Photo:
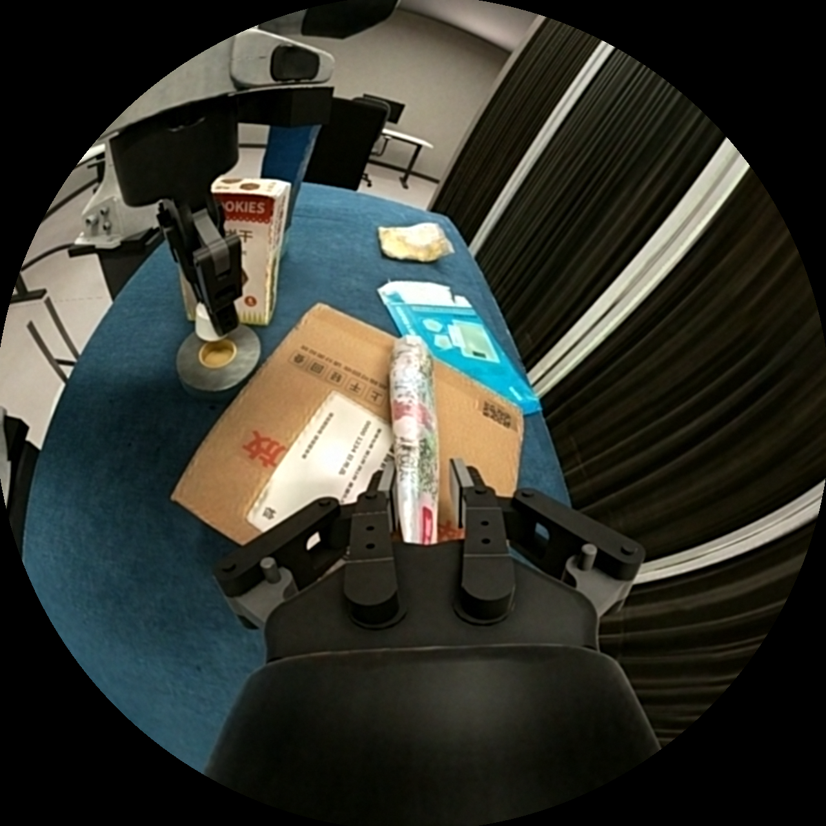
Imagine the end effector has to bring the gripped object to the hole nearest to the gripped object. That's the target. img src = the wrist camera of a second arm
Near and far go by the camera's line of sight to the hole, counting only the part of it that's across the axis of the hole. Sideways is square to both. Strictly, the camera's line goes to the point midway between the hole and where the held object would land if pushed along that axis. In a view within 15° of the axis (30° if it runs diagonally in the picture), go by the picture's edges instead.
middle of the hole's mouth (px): [217, 352]
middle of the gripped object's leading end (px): [212, 330]
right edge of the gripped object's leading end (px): [228, 329]
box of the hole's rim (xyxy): [200, 339, 234, 366]
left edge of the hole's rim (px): [200, 357]
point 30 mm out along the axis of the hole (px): [212, 329]
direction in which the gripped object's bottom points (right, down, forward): [-0.52, 0.60, 0.61]
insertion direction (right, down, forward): [-0.36, 0.50, 0.79]
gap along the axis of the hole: 27.1 mm
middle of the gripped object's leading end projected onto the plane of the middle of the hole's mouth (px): [216, 350]
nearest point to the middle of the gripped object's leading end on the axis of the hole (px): [213, 331]
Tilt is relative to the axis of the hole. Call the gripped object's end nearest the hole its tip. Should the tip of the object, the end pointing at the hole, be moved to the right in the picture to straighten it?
Yes
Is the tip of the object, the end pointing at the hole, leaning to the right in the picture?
No
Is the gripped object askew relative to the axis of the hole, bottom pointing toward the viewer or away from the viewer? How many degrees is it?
toward, 2.6 degrees
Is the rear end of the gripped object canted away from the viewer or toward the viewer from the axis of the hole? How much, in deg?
away, 2.6 degrees
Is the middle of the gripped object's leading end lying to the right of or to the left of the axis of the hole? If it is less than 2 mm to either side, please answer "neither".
neither
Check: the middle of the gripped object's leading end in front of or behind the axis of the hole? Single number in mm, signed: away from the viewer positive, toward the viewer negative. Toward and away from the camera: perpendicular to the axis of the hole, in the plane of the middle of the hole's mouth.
2.4
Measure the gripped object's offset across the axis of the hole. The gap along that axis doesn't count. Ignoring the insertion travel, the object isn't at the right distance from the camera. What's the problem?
It's too far from the camera.
